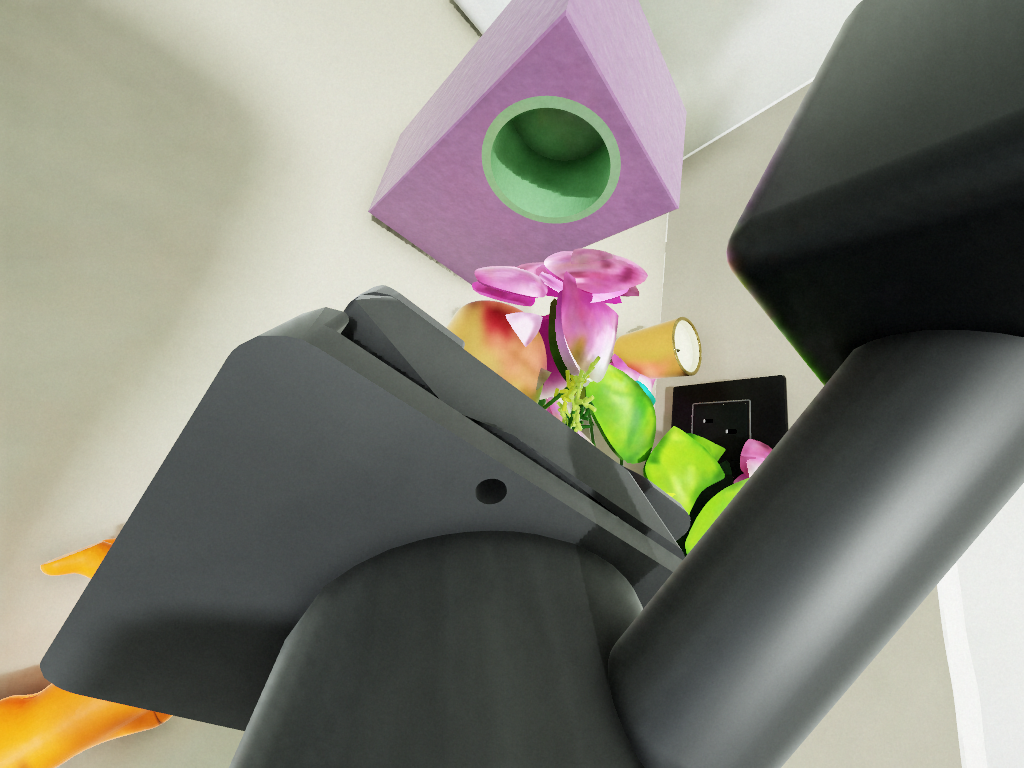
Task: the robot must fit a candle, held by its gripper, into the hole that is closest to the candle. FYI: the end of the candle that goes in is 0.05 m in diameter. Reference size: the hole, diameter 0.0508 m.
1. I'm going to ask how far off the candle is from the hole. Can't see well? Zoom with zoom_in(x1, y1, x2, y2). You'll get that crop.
zoom_in(240, 0, 700, 460)
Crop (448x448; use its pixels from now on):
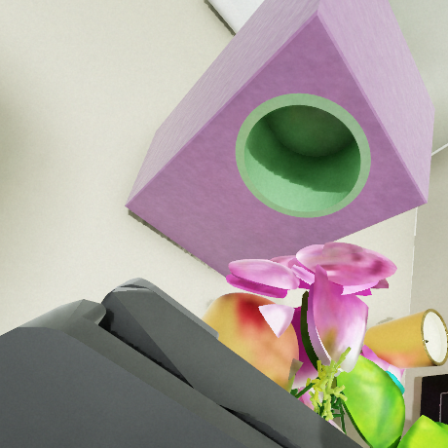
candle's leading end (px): (256, 329)
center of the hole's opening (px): (300, 166)
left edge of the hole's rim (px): (244, 151)
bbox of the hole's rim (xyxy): [244, 105, 360, 211]
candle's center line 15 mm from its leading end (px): (244, 354)
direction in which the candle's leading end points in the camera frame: [0.32, -0.78, 0.53]
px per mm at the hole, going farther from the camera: 2.0
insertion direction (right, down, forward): [0.20, -0.93, 0.30]
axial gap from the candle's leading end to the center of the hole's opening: 66.5 mm
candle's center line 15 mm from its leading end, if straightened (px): (249, 359)
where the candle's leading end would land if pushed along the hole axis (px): (283, 215)
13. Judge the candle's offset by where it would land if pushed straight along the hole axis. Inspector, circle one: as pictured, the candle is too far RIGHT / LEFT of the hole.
Left
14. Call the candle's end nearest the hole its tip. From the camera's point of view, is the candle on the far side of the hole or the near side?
The far side
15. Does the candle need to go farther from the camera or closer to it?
Closer to the camera, by 30.7 mm.
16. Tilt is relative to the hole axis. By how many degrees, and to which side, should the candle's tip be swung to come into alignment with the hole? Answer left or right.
9 degrees, left
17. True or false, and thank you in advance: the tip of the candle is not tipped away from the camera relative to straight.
False
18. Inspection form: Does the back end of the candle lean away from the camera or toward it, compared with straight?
The back end leans 14° toward the camera.
